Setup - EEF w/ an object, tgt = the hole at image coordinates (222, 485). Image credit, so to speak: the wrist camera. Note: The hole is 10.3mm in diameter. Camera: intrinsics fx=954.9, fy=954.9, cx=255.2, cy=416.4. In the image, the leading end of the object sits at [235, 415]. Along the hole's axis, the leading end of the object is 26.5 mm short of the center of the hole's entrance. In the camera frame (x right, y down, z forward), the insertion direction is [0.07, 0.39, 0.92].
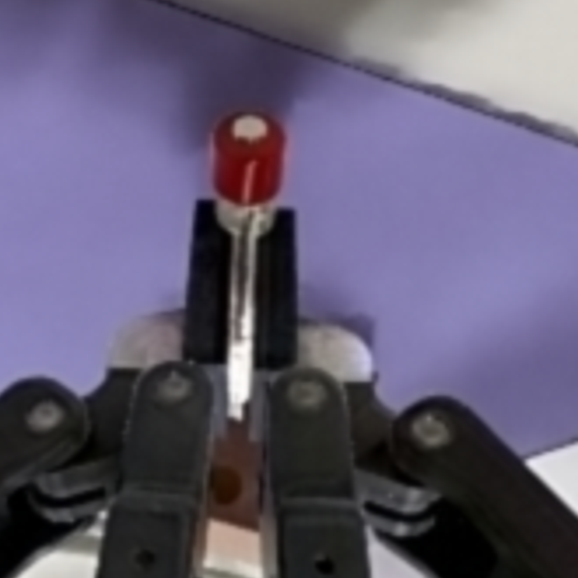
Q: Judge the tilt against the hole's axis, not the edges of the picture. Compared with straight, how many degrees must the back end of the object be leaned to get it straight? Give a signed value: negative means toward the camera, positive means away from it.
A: -9°
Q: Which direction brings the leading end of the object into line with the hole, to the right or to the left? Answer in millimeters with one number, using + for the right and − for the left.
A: -7.4
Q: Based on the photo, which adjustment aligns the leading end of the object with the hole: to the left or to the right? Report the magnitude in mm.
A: Left, 7.4 mm
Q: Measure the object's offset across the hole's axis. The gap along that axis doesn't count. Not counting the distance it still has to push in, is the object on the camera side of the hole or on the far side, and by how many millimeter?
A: On the far side, 6.1 mm.
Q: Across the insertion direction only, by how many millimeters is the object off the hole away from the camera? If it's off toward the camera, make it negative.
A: +6.1 mm
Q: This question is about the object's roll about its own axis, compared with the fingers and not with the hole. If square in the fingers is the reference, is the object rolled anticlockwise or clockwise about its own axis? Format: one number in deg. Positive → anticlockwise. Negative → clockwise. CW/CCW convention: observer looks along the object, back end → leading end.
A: -17
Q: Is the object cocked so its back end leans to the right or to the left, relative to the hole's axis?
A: Right
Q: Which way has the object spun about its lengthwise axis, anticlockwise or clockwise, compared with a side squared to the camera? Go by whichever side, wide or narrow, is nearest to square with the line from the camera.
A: Clockwise
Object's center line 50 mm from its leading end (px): [242, 264]
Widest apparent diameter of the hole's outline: 41 px
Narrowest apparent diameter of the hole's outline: 39 px
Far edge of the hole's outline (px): [217, 467]
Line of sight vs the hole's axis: 20°
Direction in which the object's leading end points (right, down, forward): [-0.05, 0.55, 0.83]
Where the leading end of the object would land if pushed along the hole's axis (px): [244, 455]
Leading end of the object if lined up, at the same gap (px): [210, 448]
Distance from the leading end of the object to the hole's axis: 9.6 mm
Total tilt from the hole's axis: 13°
